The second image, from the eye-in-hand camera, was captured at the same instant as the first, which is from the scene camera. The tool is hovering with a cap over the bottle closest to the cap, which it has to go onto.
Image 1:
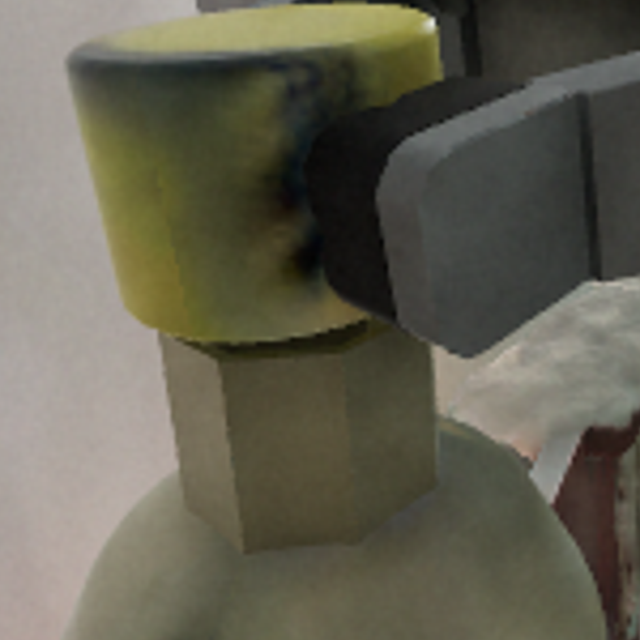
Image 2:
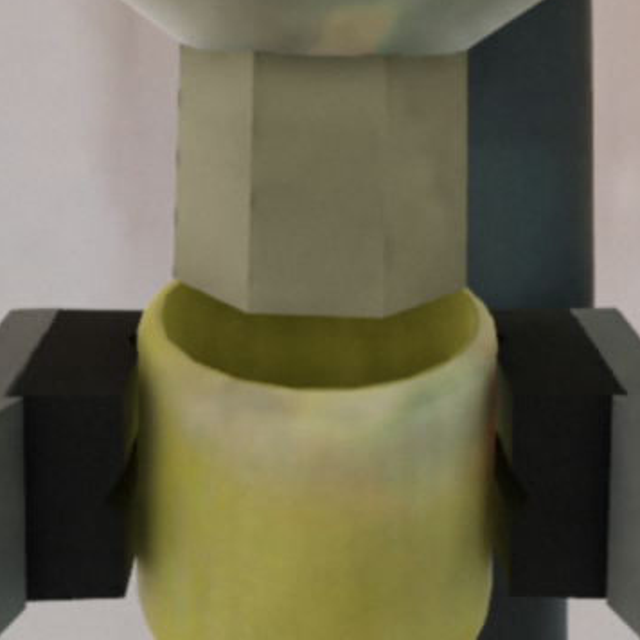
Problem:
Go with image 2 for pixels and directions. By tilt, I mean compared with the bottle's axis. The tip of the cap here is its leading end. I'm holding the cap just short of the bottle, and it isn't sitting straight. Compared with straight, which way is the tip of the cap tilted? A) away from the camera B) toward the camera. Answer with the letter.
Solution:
B
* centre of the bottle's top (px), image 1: [303, 297]
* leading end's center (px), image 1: [299, 263]
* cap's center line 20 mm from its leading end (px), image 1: [268, 78]
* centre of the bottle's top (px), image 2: [320, 264]
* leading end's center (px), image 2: [317, 304]
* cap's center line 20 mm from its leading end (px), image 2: [314, 513]
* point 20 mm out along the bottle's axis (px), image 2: [317, 480]
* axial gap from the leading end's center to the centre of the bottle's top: 3.8 mm
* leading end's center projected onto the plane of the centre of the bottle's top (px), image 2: [317, 264]
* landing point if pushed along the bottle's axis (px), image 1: [303, 296]
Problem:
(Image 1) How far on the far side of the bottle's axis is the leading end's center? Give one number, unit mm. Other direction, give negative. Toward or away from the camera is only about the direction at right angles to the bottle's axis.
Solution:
+0.3
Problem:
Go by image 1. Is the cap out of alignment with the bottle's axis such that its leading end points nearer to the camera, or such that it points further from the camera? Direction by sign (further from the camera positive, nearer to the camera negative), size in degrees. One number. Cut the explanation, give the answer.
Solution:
+2
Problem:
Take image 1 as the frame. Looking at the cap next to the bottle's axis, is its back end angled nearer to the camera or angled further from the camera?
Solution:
nearer
